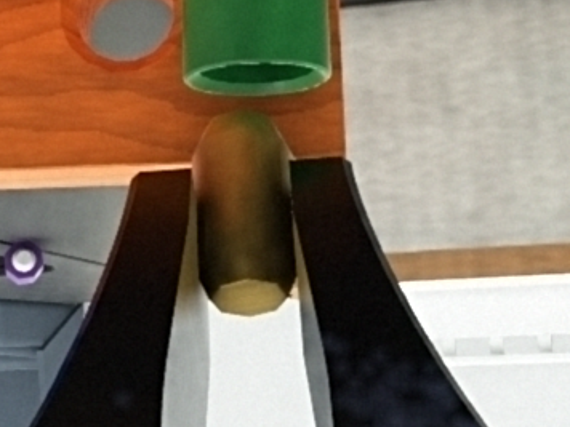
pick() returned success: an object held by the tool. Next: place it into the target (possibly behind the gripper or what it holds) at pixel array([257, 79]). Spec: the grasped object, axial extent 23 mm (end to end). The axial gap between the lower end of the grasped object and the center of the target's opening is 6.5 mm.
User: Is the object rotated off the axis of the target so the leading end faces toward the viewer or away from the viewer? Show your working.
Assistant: If it were straight, the object would be seen about 79° from end-on
It's seen about 54° from end-on
Its tail end leans 79 - 54 = 25° toward the viewer, so its leading end points away from the viewer
So: away

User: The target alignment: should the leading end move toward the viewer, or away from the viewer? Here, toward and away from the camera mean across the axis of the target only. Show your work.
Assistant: Leading end at (240, 129), target at (257, 79)
Gap along the axis ≈ 6.5 mm
Pushed straight in, it lands at (238, 77)
Its miss has a component of 3.1 px toward the viewer
Scale that way ≈ 1.91 px/mm
Offset = 3.1 / 1.91 = 1.6 mm
So: away

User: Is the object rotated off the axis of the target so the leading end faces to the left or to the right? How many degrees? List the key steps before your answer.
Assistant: Leading end at (240, 129)
20 mm back along its center line: (247, 276)
If it were straight, that would be at (245, 297)
The difference has a component of 3.2 px to the right
At about 8.81 px/mm, that's 3.2 / 8.81 = 0.4 mm
Its tail end leans asin(0.4 / 20) = 1° that way, so its leading end points to the left
So: 1 deg left

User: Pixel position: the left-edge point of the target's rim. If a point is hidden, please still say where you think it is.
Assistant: (193, 81)

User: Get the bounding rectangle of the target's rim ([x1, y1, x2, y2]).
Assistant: [194, 64, 318, 93]

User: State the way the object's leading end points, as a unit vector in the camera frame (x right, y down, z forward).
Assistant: [-0.02, -0.79, 0.61]

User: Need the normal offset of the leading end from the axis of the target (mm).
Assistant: 2.7
